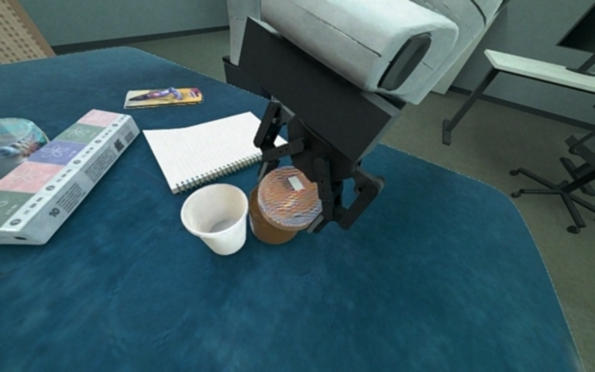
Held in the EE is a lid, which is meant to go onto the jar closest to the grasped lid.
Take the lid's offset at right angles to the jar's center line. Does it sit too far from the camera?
No.
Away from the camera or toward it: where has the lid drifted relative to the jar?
Toward it
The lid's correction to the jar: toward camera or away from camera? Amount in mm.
Away from camera, 12.6 mm.
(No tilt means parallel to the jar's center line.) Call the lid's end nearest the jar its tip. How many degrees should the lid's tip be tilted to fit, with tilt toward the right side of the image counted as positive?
3°
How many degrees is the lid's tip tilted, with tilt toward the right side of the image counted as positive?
-3°
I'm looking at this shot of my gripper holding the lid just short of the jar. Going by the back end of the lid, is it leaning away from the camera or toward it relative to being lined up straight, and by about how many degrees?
Toward the camera, 12°
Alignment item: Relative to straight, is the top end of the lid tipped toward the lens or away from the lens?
The top end is tipped 12° toward the lens.
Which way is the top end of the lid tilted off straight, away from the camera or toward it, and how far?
Toward the camera, 12 degrees
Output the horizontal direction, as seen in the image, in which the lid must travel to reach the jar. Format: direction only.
left
